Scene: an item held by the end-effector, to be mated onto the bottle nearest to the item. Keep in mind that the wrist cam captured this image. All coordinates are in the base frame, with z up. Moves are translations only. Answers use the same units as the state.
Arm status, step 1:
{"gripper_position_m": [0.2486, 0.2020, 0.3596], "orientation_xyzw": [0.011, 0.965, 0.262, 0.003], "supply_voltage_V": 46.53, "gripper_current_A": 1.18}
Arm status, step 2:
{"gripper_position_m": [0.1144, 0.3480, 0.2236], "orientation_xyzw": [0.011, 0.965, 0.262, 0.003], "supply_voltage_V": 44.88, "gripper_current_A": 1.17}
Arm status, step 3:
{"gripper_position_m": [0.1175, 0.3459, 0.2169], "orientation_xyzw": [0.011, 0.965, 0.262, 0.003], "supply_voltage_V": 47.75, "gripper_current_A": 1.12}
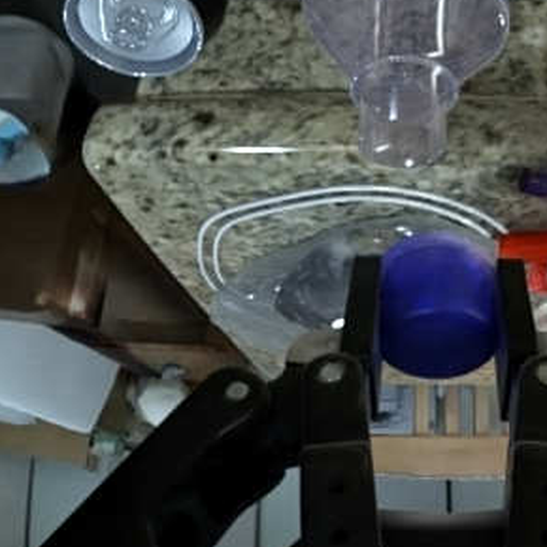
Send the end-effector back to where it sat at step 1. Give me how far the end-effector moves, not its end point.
[0.1311, -0.1439, 0.1427]

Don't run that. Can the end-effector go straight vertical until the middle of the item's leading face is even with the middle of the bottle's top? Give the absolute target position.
[0.1175, 0.3459, 0.1777]
